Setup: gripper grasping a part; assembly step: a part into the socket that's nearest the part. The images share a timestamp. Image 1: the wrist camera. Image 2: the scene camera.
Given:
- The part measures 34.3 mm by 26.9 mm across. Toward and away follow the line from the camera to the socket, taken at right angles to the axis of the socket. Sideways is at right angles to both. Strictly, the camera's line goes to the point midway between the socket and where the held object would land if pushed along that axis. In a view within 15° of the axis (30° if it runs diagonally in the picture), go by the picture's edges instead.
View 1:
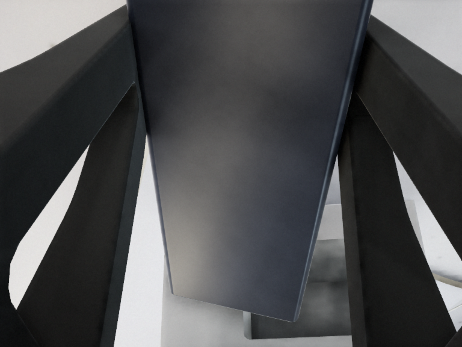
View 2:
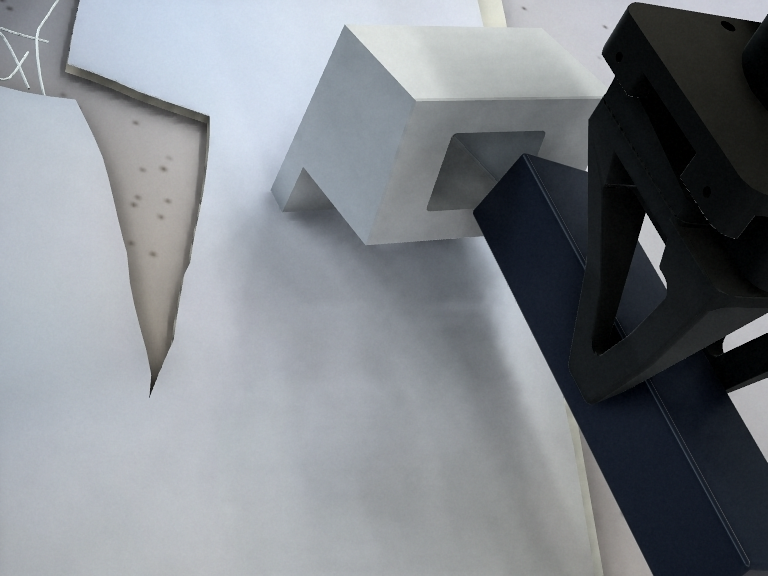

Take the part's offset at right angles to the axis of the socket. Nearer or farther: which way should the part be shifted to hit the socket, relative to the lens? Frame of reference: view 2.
Nearer

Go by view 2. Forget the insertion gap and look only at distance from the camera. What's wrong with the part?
Too far from the camera.

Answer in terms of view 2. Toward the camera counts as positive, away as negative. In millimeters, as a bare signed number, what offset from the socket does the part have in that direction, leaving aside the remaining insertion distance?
-16.1

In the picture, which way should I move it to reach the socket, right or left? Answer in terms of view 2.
left

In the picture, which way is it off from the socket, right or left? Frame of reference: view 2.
right

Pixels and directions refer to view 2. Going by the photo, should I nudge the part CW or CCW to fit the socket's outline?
Nudge it 14.3° CCW.

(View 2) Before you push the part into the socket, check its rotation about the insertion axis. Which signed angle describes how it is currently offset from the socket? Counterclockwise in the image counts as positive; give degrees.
-14.3°

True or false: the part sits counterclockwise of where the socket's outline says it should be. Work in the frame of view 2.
False.

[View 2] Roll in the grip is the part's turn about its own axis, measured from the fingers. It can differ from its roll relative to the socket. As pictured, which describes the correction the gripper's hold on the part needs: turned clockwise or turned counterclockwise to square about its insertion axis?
It needs to be turned counterclockwise.

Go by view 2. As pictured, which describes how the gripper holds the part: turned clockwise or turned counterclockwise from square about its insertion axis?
It's held turned clockwise from square.

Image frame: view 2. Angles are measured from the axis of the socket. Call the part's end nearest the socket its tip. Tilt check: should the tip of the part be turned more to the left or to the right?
left

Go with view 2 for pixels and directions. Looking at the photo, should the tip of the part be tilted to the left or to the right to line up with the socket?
To the left.

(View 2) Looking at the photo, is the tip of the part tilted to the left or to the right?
To the right.
